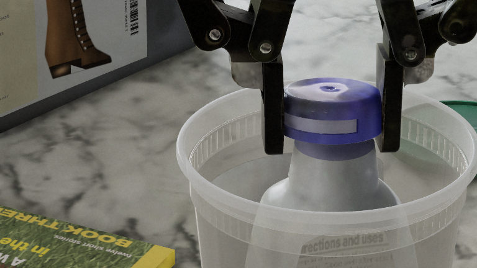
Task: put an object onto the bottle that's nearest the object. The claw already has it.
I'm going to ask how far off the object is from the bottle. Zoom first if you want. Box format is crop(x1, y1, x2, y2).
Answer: crop(230, 0, 410, 180)
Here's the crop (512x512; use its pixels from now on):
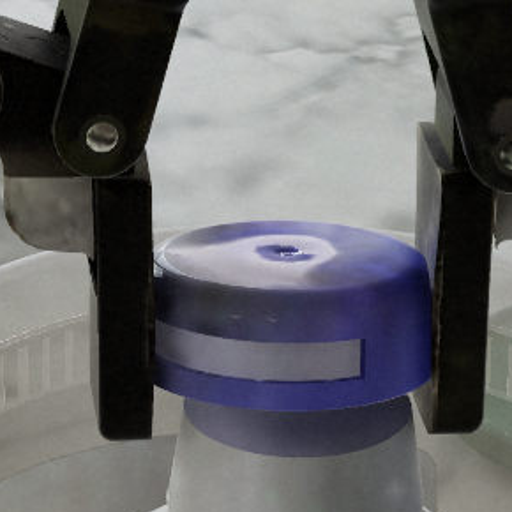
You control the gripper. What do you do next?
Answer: Swing the object's tail end 9° towards the camera, pivoting on its lower end. Move the object 1.8 mm right and 4.7 mm towards the camera. Then guide it straight on.
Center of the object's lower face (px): (284, 364)
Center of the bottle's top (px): (297, 405)
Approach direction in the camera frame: [0.01, 0.89, 0.45]
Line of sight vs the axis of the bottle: 63°
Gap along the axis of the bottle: 3.6 mm
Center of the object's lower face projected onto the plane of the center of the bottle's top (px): (284, 389)
